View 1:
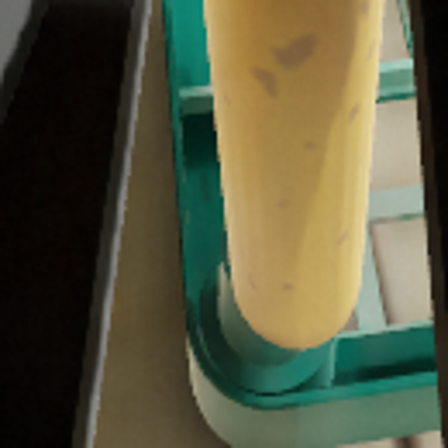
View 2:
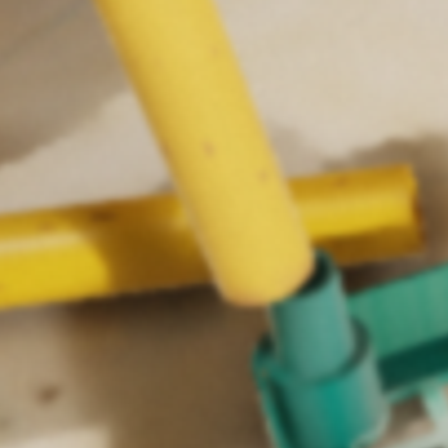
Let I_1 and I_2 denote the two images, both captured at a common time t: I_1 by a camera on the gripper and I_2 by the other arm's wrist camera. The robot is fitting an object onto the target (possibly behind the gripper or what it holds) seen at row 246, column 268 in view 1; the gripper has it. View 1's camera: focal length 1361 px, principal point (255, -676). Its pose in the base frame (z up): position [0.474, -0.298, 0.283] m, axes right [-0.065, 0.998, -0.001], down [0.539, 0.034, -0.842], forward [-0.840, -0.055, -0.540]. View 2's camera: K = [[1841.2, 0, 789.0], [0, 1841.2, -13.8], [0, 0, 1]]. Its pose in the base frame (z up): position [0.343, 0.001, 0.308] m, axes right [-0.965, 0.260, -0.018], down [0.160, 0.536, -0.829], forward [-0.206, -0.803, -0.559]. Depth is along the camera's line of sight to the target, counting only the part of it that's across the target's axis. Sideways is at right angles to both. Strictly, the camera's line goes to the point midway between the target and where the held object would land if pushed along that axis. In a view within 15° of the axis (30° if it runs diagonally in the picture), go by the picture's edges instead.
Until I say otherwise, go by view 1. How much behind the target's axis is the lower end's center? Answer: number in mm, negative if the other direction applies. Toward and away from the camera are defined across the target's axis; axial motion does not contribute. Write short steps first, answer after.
View 1: lower end at (296, 271), target at (268, 246)
View 2: lower end at (266, 271), target at (298, 273)
Let g be the gap along the axis, d the offset away from view 1's camera, and s the offset to the right in view 1
s ≈ 4.4 mm
In view 1 it looks -3.1 mm out along the axis: 0.39 g + 0.92 d - 0.02 s = -3.1
In view 2 it looks 1.9 mm out along the axis: 0.76 g - 0.05 d - 0.65 s = 1.9
Solving: g = 5.9 mm, d = -5.8 mm
Answer: -5.8
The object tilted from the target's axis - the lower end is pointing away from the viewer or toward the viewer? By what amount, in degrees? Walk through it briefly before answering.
Lower end at (296, 271)
50 mm back along its center line: (295, 142)
If it were straight, that would be at (302, 94)
The difference has a component of 47.2 px toward the viewer
At about 7.92 px/mm, that's 47.2 / 7.92 = 6.0 mm
Its back end leans asin(6.0 / 50) = 7° that way, so its lower end points away from the viewer
Answer: away, 7°
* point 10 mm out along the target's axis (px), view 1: (268, 215)
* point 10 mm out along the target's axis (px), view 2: (290, 237)
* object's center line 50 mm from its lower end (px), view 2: (188, 80)
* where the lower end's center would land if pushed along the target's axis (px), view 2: (272, 292)
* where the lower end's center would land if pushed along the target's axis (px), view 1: (295, 289)
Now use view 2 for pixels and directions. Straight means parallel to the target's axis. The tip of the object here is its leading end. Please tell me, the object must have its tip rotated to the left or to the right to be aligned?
To the left.
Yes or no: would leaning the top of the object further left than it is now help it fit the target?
no
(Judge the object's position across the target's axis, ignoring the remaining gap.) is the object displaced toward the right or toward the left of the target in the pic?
toward the left
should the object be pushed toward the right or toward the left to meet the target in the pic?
toward the right
